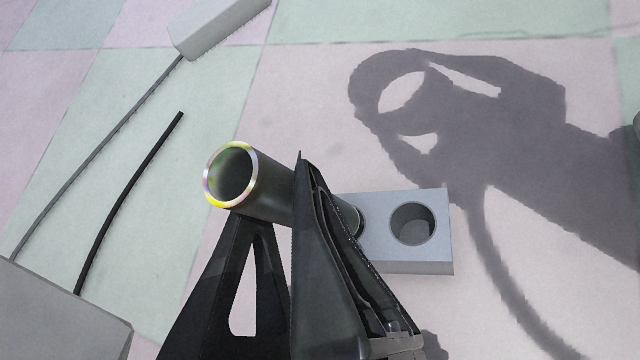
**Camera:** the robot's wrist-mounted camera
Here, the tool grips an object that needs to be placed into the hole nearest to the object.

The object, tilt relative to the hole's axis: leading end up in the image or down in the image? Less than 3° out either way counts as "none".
up

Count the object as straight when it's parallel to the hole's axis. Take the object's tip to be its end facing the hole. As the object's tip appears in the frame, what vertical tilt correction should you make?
Tip tilted down

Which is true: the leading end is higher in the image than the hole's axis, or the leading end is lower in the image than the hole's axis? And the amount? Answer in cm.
0.01 cm lower

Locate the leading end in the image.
(340, 221)

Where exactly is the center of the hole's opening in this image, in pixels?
(344, 224)

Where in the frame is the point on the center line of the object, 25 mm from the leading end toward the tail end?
(323, 213)

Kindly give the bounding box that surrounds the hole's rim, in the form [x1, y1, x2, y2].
[325, 205, 364, 244]

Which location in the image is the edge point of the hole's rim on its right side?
(364, 222)

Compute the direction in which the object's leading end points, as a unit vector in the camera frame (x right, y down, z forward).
[0.42, 0.26, 0.87]

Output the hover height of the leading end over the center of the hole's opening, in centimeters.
0.65

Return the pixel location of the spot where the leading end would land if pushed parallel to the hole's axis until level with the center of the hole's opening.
(344, 224)
